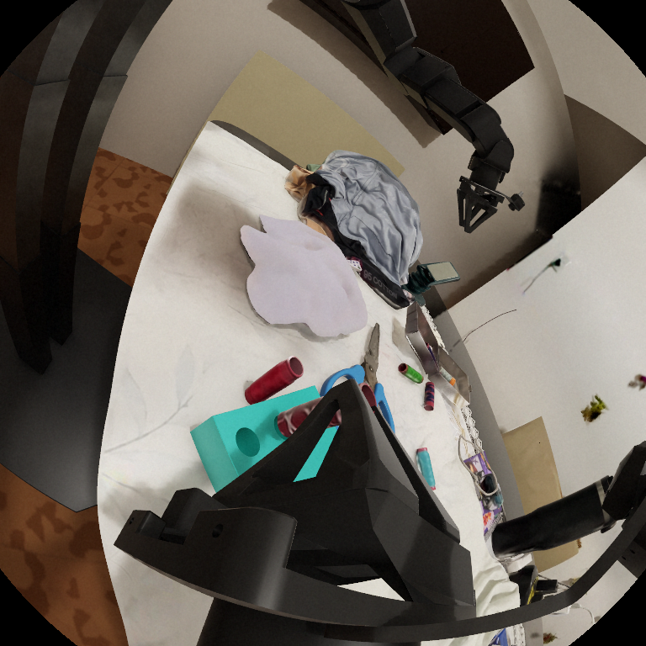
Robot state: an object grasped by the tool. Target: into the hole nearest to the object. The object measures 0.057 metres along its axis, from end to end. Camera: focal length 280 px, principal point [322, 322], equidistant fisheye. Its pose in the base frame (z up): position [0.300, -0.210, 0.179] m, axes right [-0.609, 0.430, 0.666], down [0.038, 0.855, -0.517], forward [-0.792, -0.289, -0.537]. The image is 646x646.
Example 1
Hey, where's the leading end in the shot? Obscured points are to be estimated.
[285, 424]
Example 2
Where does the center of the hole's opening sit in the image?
[284, 427]
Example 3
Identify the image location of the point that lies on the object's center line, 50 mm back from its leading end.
[356, 402]
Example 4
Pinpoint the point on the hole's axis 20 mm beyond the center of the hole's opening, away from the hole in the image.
[304, 417]
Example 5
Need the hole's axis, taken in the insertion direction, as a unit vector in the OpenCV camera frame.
[-0.67, 0.52, 0.54]
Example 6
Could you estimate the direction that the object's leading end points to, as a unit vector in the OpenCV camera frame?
[-0.74, 0.43, 0.52]
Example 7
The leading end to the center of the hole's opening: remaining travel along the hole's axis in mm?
10.3 mm
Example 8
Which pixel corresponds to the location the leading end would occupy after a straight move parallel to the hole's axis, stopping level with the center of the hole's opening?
[275, 429]
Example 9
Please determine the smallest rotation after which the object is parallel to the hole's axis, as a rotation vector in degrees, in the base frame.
[6, 3, 0]
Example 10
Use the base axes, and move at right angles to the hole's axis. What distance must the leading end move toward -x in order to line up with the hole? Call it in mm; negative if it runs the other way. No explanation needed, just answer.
6.8
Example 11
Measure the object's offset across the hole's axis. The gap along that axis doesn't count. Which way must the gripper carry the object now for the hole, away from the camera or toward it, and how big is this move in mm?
Away from the camera, 6.7 mm.
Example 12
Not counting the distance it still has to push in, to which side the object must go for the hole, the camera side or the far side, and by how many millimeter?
To the far side, 6.7 mm.
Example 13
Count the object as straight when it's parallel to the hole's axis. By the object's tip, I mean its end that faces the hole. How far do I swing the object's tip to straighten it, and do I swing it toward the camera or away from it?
3°, away from the camera
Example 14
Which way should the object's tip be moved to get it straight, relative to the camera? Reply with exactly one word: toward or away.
away
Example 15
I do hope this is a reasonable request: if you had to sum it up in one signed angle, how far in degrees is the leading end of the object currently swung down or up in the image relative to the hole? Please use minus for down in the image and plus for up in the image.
+6°
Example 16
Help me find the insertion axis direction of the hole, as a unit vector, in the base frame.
[0.00, 0.00, -1.00]
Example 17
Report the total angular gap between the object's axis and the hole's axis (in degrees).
7 degrees
